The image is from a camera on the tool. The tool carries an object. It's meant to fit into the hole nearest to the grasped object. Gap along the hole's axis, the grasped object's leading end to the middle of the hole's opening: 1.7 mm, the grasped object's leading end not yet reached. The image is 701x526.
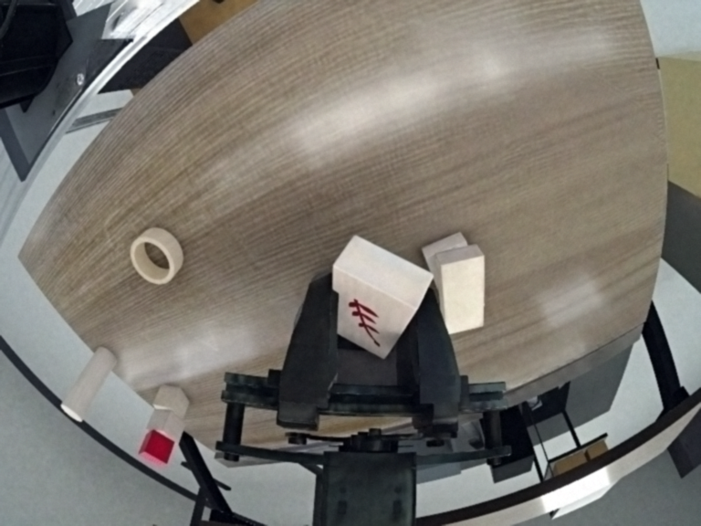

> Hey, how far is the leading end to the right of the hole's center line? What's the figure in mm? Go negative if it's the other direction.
2.0

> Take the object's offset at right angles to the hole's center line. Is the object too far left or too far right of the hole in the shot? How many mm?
Right, 2.0 mm

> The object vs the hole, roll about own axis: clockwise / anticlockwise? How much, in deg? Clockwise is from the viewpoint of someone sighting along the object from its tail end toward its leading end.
27° clockwise

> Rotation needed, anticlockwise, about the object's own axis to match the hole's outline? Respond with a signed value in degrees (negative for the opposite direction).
27

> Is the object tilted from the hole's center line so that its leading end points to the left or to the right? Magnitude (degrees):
0°

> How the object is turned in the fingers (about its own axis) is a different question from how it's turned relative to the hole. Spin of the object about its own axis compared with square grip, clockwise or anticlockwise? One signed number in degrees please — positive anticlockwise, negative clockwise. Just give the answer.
-27

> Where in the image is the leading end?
(364,333)

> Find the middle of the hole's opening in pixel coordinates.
(360,332)

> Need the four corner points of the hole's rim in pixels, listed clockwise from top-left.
(328,313), (393,317), (393,352), (325,347)

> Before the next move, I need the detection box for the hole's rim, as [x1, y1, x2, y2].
[325, 313, 393, 352]

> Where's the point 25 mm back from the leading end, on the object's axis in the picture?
(370,313)

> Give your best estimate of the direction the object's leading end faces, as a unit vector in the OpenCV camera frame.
[-0.06, 0.52, 0.85]

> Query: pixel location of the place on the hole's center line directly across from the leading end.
(360,331)

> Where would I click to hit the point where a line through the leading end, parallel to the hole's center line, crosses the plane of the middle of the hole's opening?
(364,334)

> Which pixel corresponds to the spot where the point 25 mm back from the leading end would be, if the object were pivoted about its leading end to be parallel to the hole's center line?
(371,312)
